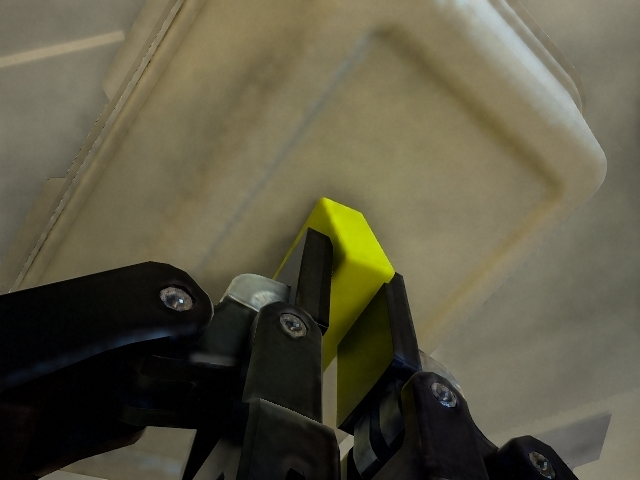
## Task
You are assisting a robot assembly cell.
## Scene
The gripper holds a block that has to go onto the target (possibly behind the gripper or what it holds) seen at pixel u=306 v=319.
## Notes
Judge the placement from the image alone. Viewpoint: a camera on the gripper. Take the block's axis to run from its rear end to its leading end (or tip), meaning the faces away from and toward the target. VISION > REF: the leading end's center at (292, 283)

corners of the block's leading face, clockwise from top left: (320, 194), (363, 212), (270, 355), (230, 346)
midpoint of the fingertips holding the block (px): (334, 280)
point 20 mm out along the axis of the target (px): (320, 364)
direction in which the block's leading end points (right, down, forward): [-0.21, -0.54, 0.82]
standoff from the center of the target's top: 3.5 mm
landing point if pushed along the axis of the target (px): (290, 276)

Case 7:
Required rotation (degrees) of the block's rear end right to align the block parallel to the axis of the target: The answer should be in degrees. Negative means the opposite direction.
1

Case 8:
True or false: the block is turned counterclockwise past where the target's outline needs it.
True

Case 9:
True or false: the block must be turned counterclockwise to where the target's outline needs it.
False

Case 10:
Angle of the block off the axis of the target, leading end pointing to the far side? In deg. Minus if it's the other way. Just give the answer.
0

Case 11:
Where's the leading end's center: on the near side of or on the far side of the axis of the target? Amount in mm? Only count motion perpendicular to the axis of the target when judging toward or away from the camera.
18.9 mm to the near side

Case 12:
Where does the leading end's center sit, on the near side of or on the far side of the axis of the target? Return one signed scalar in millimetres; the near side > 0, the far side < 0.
18.9

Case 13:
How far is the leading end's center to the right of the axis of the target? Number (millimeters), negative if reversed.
-0.9

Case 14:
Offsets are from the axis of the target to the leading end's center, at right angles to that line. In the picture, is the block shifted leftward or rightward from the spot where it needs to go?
It's shifted leftward.
